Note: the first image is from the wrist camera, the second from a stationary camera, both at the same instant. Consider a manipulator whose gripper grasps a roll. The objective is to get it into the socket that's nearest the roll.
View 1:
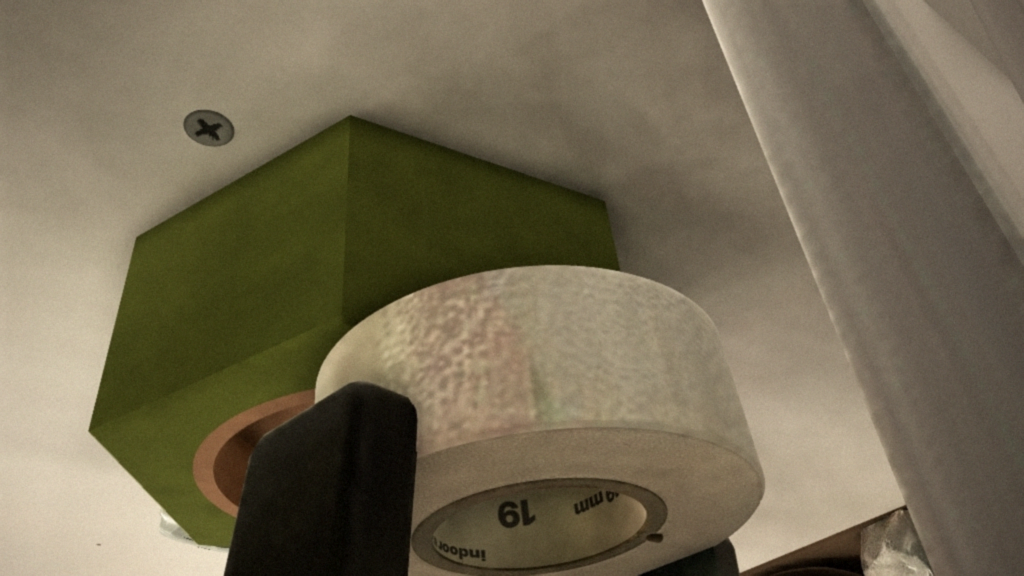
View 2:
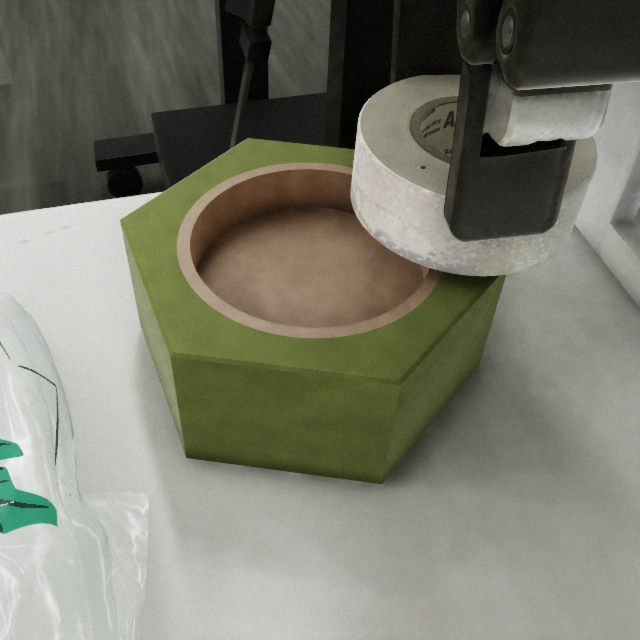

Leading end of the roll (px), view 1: (521, 390)
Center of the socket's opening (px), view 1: (392, 476)
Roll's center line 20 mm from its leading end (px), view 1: (540, 533)
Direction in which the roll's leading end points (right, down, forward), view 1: [-0.11, -0.79, 0.60]
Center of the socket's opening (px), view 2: (311, 239)
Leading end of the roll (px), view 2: (460, 201)
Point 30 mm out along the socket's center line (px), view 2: (316, 129)
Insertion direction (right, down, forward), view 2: [-0.04, 0.69, 0.72]
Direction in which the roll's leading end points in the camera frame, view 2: [-0.06, 0.69, 0.72]
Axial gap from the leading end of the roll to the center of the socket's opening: 3.4 mm
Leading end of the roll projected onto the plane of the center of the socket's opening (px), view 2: (458, 213)
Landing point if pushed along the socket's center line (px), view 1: (519, 368)
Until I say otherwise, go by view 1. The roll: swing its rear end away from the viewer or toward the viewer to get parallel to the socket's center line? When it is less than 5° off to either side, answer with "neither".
neither
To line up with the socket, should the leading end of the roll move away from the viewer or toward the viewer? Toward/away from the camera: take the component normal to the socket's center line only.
Away
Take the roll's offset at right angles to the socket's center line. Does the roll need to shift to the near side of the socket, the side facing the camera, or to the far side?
far
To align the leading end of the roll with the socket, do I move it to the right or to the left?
Left
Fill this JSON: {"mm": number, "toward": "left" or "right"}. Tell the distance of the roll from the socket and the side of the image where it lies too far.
{"mm": 20.0, "toward": "right"}
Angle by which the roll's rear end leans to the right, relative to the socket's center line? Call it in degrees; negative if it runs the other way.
1
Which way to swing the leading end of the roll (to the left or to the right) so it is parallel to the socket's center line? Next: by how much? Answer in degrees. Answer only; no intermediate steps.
Right, 1°
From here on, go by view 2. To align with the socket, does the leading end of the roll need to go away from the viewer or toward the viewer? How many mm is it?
Toward, 17.1 mm
